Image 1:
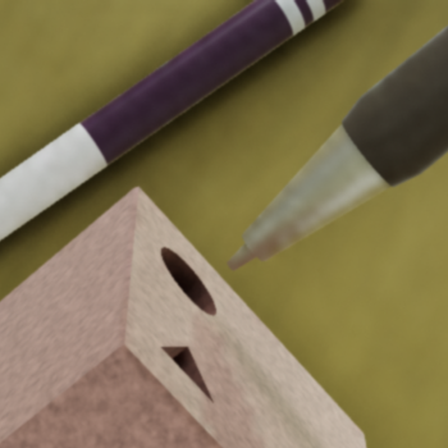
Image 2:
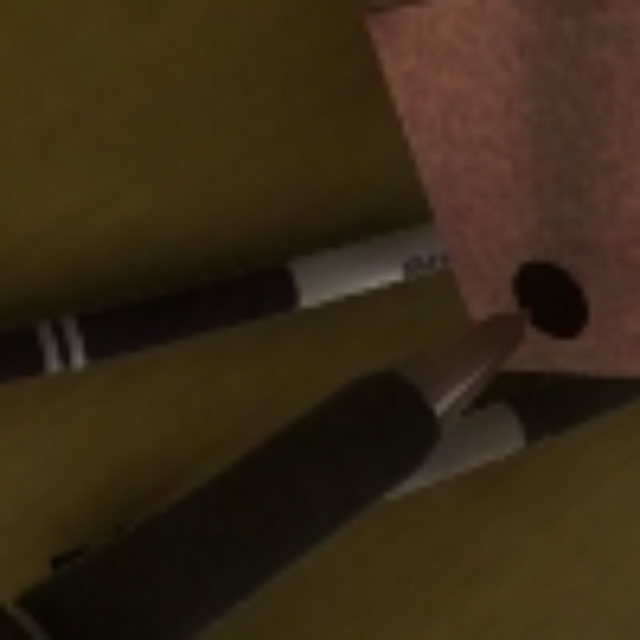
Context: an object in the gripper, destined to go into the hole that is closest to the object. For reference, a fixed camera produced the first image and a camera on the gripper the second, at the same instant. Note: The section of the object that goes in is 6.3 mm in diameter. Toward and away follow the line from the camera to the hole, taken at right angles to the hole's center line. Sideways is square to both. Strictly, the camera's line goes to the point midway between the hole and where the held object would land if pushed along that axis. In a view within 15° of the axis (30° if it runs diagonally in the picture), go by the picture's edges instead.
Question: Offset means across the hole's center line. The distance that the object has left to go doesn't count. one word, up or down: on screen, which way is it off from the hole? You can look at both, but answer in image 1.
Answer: down
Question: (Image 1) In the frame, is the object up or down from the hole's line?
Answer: It's down from the line in the frame.
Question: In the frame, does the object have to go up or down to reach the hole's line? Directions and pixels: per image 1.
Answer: It has to go up in the frame.
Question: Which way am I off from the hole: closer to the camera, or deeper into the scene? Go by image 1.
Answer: Closer to the camera.
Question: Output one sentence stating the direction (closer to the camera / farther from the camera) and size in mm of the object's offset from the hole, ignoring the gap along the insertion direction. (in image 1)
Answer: The object is 0.9 mm closer to the camera.
